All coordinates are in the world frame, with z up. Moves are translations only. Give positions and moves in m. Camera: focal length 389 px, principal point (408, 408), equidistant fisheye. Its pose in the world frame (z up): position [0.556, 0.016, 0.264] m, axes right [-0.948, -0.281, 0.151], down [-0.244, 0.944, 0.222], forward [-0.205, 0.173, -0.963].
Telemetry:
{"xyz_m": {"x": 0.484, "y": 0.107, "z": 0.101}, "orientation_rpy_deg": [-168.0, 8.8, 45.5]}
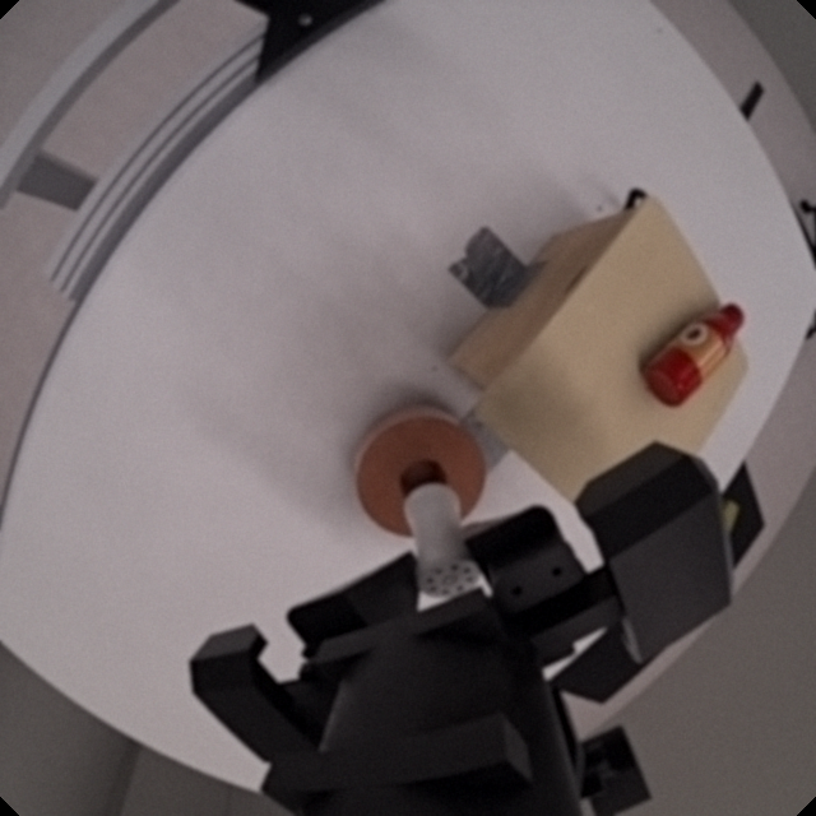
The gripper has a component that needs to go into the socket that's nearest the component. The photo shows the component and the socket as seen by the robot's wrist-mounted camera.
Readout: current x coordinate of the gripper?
0.484
